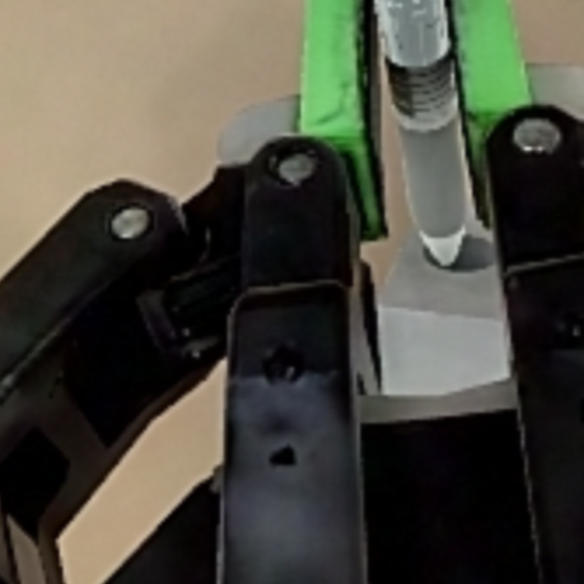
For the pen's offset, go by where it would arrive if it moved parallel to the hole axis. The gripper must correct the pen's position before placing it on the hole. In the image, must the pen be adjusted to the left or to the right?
To the right
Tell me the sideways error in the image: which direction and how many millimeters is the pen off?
Left, 2.9 mm
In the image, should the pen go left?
No
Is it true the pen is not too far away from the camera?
Yes
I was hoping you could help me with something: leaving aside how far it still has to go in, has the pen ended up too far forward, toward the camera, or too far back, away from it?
forward
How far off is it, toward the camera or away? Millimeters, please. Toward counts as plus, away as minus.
+6.8 mm
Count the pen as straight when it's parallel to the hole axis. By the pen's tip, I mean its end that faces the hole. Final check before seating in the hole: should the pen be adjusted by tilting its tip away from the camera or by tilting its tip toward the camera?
It should be adjusted by tilting its tip 30° toward the camera.
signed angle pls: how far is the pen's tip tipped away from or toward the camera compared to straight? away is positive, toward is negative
+30°
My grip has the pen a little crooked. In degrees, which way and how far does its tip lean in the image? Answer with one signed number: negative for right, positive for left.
-5°
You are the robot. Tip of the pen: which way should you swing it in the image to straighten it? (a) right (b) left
b
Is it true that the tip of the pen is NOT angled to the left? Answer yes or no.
yes
